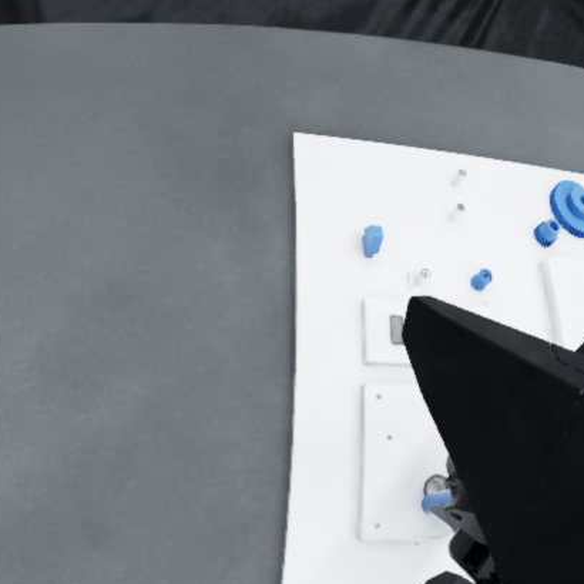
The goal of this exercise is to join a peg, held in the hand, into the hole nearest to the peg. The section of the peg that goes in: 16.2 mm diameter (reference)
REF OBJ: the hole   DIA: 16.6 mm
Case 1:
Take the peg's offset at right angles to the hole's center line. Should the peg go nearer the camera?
No

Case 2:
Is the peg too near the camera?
Yes

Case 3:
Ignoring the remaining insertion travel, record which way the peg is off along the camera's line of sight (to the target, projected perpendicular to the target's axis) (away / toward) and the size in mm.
Toward, 7 mm

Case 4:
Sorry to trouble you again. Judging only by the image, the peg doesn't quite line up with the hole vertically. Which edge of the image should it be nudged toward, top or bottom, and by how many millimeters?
Top, 9 mm

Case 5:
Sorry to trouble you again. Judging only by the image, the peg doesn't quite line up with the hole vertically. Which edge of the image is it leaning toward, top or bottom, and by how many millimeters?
Bottom, 9 mm
